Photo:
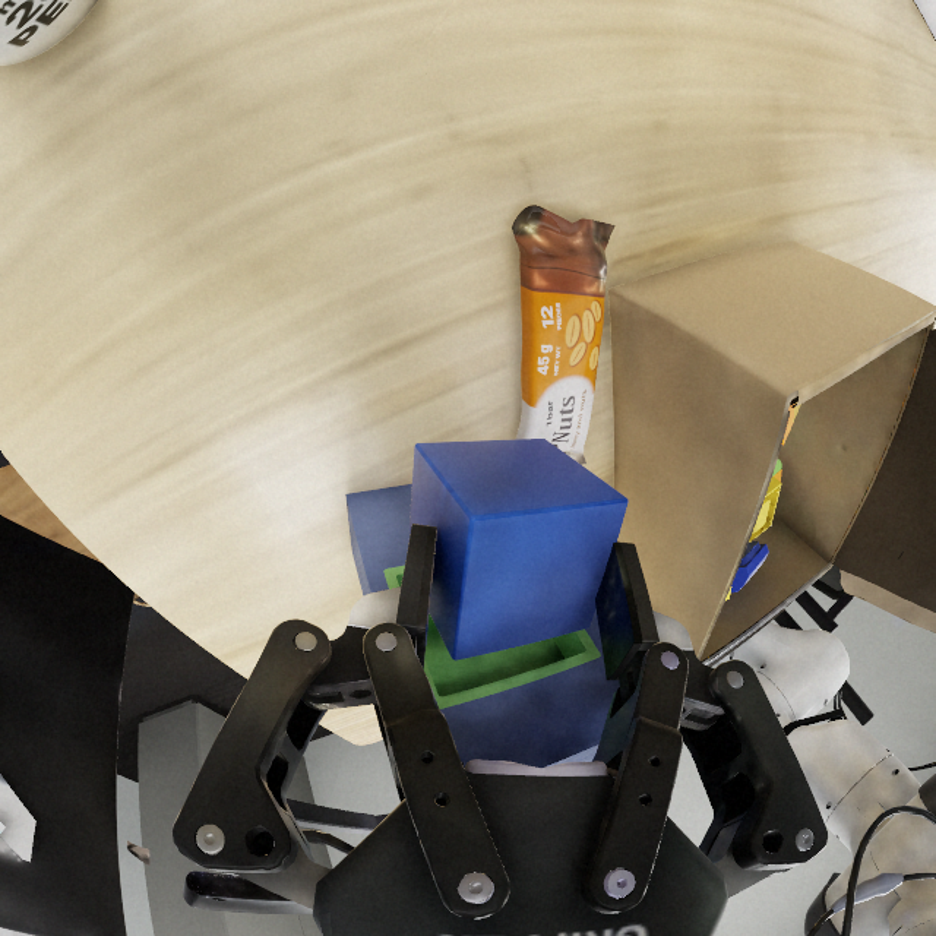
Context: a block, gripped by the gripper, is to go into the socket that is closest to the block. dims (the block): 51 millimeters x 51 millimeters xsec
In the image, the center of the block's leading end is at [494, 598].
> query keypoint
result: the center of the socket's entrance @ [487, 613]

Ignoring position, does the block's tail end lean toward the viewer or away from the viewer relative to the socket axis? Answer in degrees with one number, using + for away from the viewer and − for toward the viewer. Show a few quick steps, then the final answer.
If it were straight, the block would be seen about 39° from end-on
It's seen about 52° from end-on
Its tail end leans 52 - 39 = 13° away from the viewer, so its leading end points toward the viewer
So: +13
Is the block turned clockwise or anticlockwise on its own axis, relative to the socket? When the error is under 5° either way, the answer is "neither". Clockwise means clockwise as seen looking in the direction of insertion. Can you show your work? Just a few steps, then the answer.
Across its leading end, its midline runs from [426, 610] to [554, 586]
Matched to the socket, that would run from [426, 609] to [554, 586]
So it's rolled about 0°
So: neither
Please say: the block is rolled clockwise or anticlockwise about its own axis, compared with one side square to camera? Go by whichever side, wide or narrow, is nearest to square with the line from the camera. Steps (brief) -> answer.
Across its leading end, its midline runs from [426, 610] to [554, 586]
Square to the camera, that would run from [425, 585] to [564, 609]
So it's rolled about 31° anticlockwise
So: Anticlockwise
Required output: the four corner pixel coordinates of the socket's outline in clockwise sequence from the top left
[395, 575], [523, 547], [587, 651], [439, 697]
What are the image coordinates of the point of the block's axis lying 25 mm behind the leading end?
[504, 540]
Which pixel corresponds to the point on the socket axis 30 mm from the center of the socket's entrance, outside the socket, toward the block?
[497, 559]
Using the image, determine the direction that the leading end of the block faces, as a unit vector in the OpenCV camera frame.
[-0.11, 0.91, 0.39]
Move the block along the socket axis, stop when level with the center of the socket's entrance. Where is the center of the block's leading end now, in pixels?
[491, 614]
